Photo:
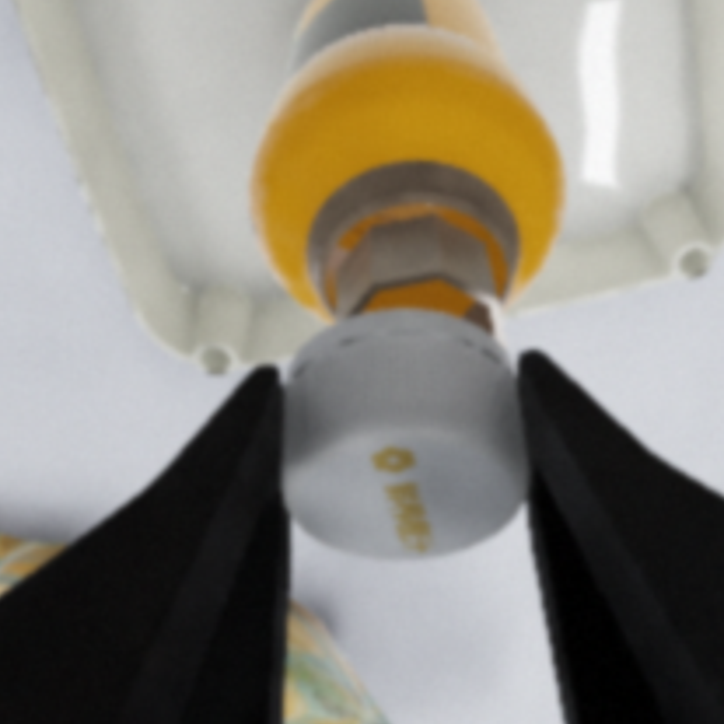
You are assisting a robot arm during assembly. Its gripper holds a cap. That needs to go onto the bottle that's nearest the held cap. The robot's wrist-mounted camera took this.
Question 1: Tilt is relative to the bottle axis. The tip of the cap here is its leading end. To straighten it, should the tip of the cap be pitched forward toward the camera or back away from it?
The tip should be pitched back away from the camera.

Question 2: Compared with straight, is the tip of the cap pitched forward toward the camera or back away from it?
The tip is pitched forward toward the camera.

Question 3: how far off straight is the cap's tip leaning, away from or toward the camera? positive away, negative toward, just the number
-7.2°

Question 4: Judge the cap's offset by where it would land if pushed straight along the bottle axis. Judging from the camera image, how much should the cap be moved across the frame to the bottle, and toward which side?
3.7 mm toward the right

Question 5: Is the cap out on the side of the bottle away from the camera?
No
